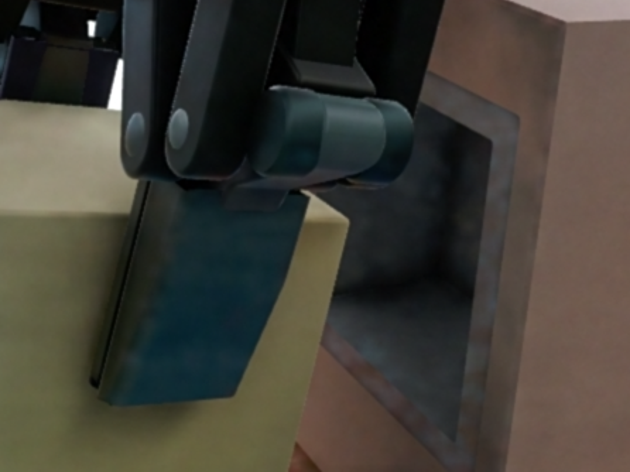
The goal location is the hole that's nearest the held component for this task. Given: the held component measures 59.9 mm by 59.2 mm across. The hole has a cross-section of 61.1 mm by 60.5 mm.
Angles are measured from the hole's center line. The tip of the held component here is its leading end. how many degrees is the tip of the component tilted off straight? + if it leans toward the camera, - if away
-6°
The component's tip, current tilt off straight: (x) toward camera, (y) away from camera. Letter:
y
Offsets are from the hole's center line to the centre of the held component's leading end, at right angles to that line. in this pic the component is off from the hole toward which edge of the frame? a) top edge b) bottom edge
b
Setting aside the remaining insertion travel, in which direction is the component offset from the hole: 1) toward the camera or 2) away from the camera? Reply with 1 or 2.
2
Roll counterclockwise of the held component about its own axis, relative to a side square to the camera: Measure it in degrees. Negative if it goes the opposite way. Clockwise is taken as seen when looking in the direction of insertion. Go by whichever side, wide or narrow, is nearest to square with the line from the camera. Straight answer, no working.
-25
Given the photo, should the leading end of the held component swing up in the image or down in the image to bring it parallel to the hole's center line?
up
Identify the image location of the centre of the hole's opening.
(387, 233)
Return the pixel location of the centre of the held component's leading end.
(233, 313)
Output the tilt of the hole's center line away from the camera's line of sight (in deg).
60°
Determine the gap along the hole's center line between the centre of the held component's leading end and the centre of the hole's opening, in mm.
31.5 mm
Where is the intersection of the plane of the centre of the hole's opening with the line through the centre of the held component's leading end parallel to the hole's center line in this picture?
(381, 282)
